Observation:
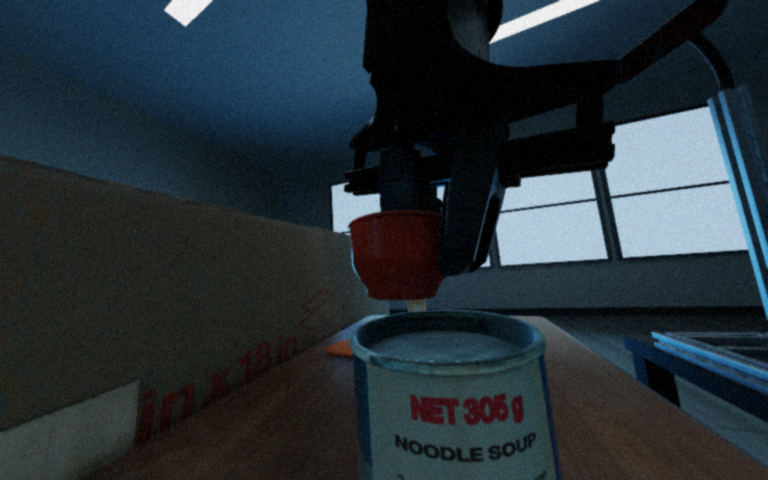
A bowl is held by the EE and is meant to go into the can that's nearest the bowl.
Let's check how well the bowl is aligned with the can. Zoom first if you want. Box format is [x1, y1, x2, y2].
[280, 90, 670, 480]
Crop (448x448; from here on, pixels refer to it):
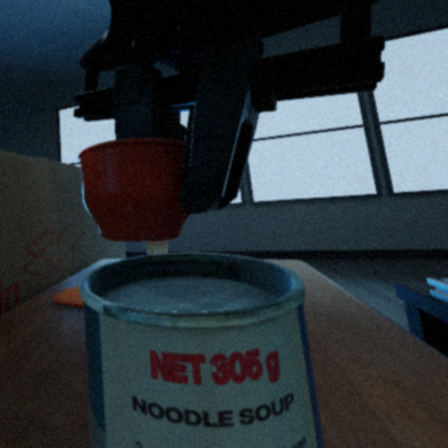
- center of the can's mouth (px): [181, 272]
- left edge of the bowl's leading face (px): [102, 240]
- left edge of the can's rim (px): [89, 275]
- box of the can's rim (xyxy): [87, 253, 292, 311]
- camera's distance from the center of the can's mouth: 9.0 cm
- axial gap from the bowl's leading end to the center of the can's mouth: 9.1 mm
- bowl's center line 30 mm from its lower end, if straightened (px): [134, 160]
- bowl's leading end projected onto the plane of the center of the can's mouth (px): [142, 265]
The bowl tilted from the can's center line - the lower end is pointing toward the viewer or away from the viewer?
toward
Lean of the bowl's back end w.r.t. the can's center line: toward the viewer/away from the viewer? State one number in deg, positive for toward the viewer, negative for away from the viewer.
-5
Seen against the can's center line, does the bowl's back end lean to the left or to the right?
right
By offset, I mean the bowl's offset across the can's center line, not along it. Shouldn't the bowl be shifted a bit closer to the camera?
Yes
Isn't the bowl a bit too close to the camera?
No
